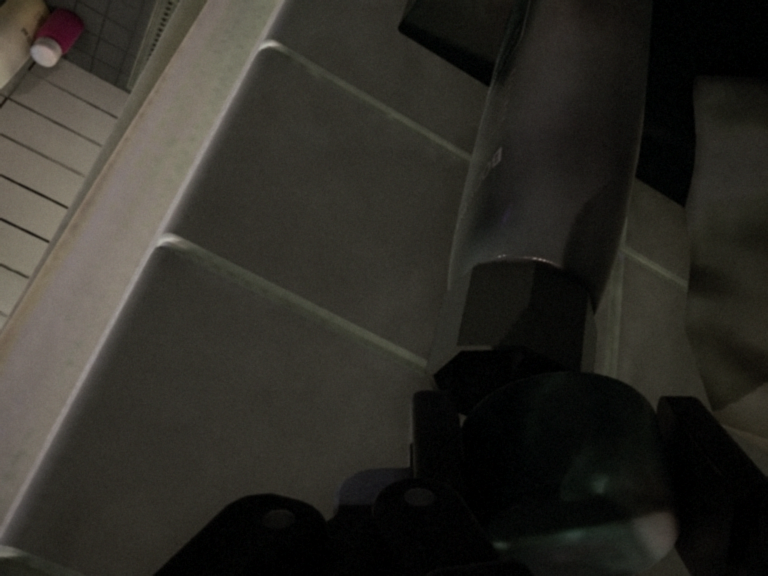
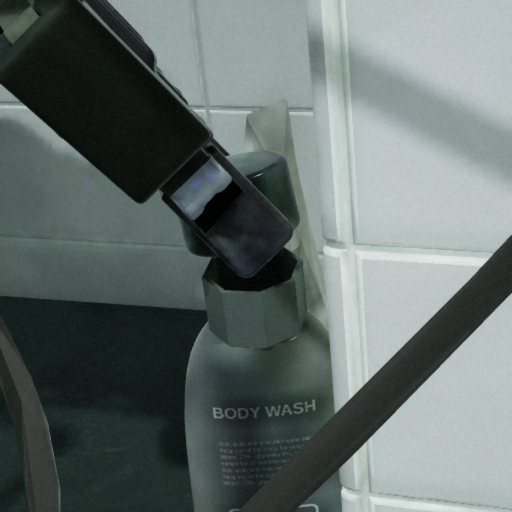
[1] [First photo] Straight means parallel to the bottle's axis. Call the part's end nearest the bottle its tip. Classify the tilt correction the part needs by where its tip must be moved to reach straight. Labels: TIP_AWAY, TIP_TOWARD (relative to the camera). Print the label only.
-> TIP_TOWARD
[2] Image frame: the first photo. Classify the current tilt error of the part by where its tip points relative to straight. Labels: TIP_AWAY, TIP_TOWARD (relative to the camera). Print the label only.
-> TIP_AWAY
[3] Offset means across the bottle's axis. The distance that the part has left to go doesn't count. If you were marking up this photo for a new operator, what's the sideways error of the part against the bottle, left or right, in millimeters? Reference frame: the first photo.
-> Right, 10 mm
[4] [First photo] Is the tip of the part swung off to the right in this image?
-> No.
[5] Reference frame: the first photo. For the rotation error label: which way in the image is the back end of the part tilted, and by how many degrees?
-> Right, 13°
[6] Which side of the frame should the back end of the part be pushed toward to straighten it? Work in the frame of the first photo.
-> Left
